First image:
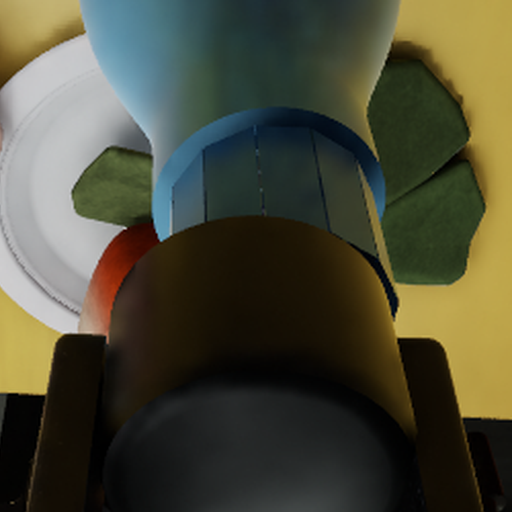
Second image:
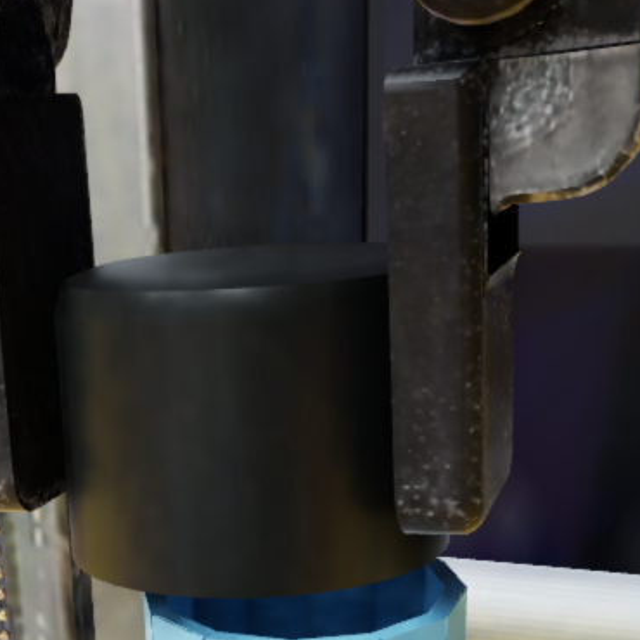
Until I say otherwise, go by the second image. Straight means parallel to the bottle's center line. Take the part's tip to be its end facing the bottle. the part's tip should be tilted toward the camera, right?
no
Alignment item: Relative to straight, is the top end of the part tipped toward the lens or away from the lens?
The top end is tipped 3° away from the lens.
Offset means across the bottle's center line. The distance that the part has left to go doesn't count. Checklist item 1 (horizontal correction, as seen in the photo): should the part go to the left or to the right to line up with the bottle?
Right
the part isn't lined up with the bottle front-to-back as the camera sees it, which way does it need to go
forward, toward the camera
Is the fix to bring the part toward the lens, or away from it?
Toward the lens, 2.8 mm.
